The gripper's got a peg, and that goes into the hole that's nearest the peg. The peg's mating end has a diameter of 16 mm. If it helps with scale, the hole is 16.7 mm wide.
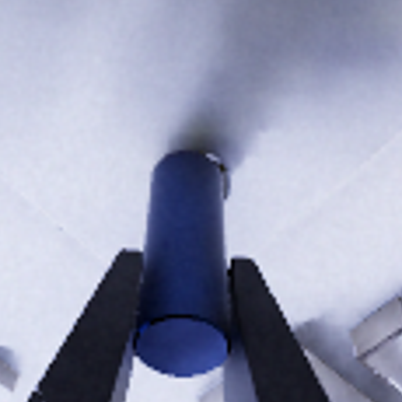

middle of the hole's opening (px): (193, 184)
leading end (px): (186, 179)
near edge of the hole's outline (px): (194, 151)
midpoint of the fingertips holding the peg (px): (176, 269)
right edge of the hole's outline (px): (230, 186)
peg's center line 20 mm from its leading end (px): (184, 236)
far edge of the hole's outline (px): (192, 216)
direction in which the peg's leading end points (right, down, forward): [0.06, -0.52, 0.85]
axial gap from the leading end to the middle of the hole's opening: 0.0016 m
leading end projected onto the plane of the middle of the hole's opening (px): (186, 176)
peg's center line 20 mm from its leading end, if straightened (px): (184, 227)

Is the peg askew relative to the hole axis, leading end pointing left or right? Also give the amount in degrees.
0 degrees

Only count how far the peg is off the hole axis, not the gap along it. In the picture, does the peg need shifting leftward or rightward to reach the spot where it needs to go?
It needs shifting rightward.

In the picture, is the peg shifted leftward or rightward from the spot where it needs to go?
It's shifted leftward.

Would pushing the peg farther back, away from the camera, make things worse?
No

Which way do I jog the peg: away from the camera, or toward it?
away

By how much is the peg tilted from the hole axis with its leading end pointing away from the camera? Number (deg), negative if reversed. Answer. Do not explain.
-6

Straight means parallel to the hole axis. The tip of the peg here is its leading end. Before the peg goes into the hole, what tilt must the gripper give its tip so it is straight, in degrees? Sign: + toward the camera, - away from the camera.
-6°
